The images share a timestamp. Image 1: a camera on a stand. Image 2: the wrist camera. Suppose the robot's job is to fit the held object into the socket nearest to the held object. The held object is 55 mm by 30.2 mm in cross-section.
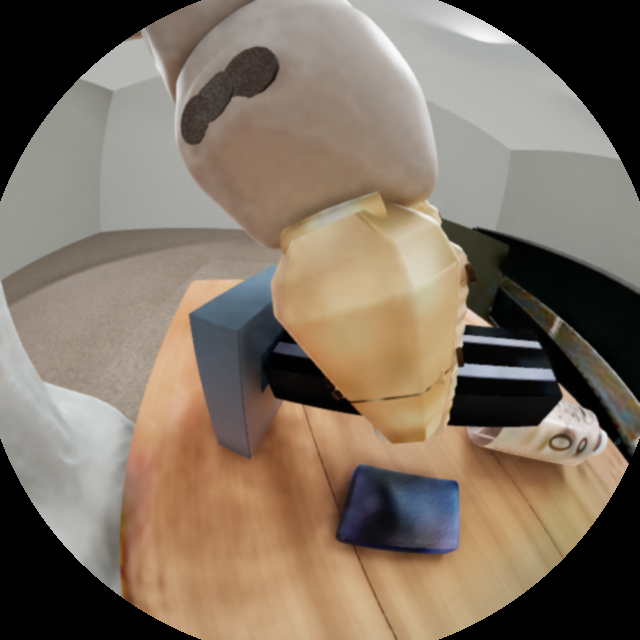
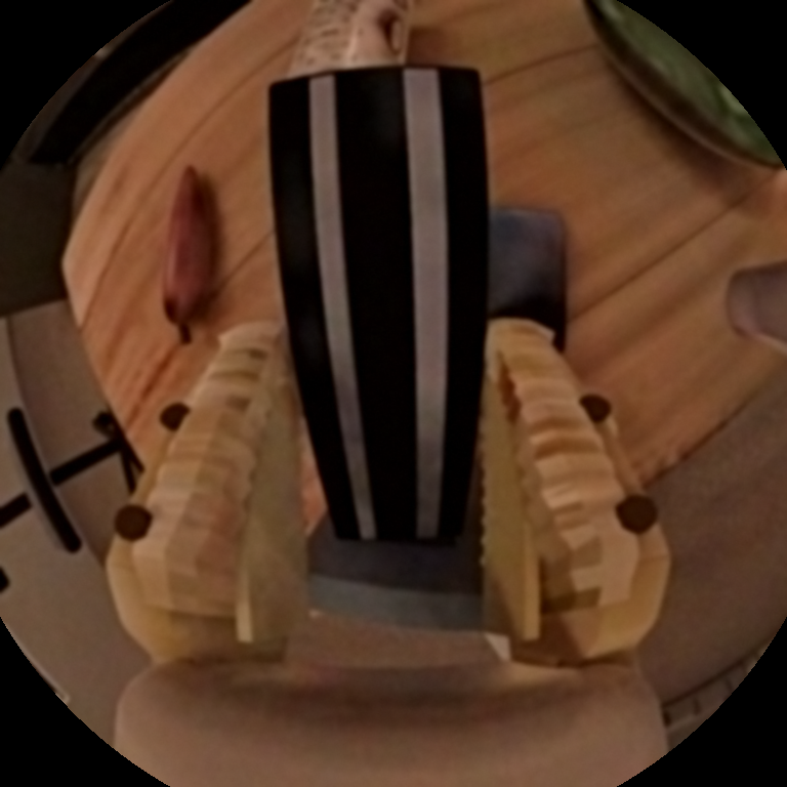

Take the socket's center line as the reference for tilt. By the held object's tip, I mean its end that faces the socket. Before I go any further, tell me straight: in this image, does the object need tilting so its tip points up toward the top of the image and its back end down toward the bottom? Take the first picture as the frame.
Yes
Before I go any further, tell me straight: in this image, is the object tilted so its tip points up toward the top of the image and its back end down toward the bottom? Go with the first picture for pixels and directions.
No
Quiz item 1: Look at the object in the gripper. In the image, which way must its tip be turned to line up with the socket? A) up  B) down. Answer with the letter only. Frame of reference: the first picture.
A
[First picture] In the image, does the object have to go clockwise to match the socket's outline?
Yes.
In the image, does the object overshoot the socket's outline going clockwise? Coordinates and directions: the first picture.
No.
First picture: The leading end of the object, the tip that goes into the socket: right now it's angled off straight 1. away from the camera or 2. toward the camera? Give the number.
1
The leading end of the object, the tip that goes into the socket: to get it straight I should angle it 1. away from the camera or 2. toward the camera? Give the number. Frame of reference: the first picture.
2
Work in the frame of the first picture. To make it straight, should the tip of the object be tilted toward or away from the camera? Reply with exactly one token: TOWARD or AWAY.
TOWARD
